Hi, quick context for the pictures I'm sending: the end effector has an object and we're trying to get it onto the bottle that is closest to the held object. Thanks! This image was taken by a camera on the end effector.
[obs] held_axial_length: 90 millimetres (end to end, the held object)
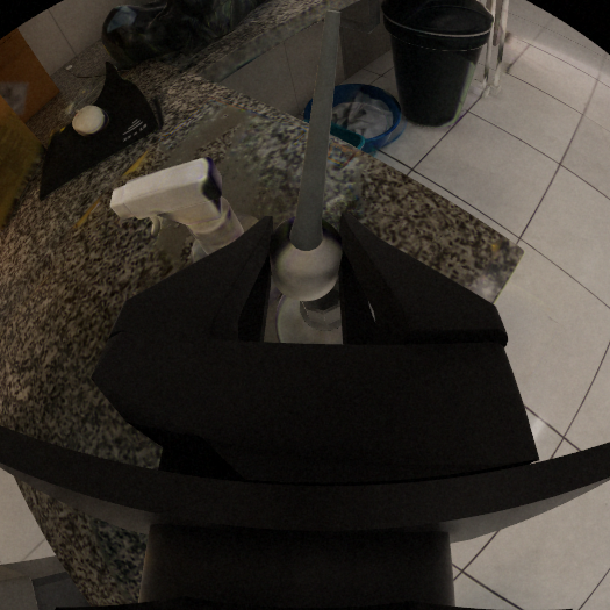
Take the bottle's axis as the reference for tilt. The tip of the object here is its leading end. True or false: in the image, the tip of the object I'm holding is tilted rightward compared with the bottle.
False

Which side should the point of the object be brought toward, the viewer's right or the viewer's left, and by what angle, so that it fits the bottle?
The viewer's right, 10°

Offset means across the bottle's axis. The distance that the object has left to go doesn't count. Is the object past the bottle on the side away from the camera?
Yes

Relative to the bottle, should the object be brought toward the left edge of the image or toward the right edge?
It should be brought toward the right edge.

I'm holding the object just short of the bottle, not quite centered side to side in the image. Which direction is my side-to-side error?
Leftward.

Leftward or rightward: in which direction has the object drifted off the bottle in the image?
Leftward
